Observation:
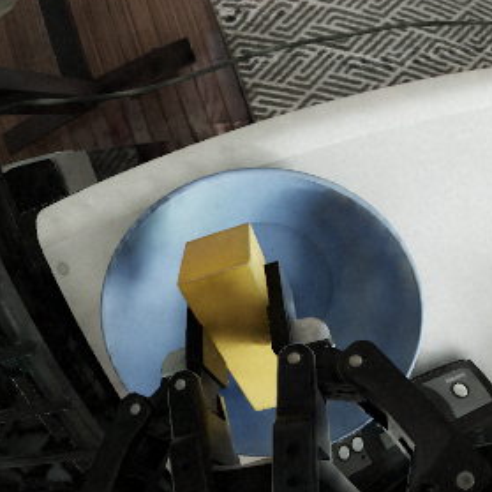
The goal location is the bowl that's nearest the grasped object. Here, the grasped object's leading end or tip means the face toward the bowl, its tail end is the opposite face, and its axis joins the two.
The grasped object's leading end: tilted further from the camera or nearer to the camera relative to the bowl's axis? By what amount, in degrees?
Nearer, 16°

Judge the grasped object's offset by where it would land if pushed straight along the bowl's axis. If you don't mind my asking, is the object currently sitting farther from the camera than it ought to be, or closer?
closer

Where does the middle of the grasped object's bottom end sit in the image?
(251, 306)

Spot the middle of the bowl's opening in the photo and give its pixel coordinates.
(262, 341)

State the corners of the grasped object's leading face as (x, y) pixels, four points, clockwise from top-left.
(184, 241), (249, 220), (303, 355), (253, 368)

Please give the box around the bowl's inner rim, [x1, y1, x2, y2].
[104, 174, 420, 454]

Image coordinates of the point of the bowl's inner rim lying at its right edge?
(417, 344)

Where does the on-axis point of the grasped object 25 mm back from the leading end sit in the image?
(252, 347)

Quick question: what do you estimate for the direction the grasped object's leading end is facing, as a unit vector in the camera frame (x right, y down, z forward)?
[-0.07, -0.62, 0.78]

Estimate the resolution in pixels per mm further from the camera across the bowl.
1.7

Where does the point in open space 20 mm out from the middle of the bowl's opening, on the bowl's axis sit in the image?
(261, 363)

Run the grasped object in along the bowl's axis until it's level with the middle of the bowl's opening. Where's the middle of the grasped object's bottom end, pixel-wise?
(252, 294)

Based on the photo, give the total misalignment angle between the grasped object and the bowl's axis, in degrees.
16°
